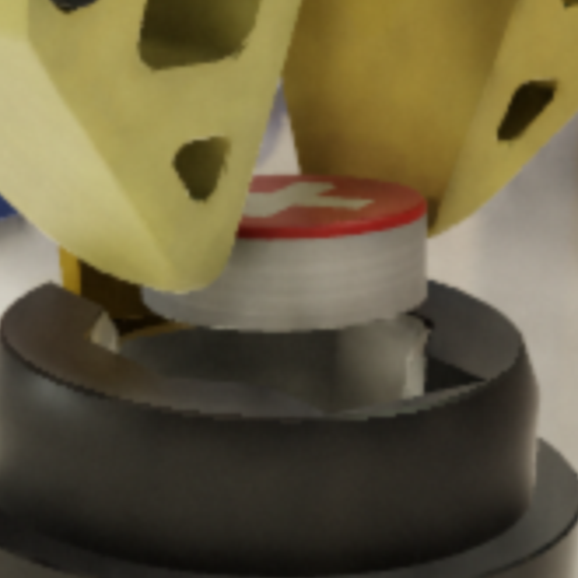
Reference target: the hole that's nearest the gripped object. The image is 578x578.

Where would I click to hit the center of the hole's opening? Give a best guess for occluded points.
x=275, y=335
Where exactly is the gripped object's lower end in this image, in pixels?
x=284, y=300
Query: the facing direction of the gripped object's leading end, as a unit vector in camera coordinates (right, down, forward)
[0.03, 0.97, 0.25]
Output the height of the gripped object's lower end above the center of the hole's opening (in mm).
3.0 mm
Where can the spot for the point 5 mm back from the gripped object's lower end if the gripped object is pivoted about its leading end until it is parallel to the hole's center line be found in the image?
x=286, y=238
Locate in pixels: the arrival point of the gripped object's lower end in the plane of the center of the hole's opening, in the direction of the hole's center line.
x=282, y=336
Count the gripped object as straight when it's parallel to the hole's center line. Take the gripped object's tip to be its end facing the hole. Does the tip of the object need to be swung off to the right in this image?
No.
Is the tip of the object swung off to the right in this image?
Yes.
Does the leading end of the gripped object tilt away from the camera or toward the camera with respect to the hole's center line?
toward
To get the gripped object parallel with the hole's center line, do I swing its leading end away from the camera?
yes
